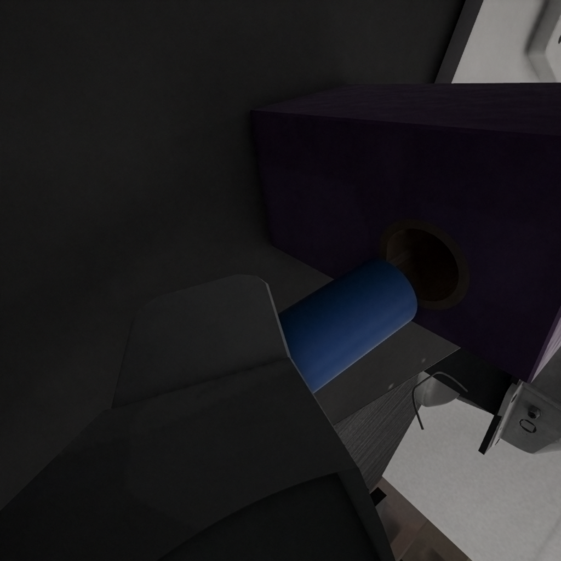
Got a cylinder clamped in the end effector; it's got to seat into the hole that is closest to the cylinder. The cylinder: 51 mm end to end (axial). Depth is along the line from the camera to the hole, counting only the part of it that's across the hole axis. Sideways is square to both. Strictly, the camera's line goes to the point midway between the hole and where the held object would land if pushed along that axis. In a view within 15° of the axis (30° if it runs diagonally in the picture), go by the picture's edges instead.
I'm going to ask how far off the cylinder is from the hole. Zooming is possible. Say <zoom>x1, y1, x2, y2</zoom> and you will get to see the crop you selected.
<zoom>240, 140, 500, 400</zoom>
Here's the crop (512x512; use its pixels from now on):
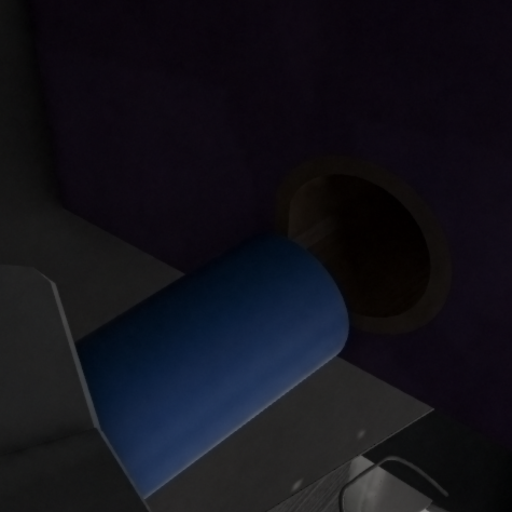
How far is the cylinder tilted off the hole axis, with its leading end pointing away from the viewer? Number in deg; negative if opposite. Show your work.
If it were straight, the cylinder would be seen about 50° from end-on
It's seen about 54° from end-on
Its back end leans 54 - 50 = 4° away from the viewer, so its leading end points toward the viewer
Final answer: -4
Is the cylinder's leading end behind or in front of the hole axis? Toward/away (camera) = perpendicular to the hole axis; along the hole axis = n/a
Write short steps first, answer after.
Leading end at (292, 292), hole at (352, 247)
Gap along the axis ≈ 8.1 mm
Pushed straight in, it lands at (339, 260)
Its miss has a component of 18.2 px away from the viewer
Scale that way ≈ 6.93 px/mm
Offset = 18.2 / 6.93 = 2.6 mm
Final answer: behind
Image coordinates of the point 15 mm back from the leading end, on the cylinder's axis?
(185, 365)
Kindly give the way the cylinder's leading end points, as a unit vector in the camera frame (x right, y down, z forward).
[0.81, -0.46, 0.36]
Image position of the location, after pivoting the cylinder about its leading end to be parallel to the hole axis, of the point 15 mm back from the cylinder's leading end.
(191, 363)
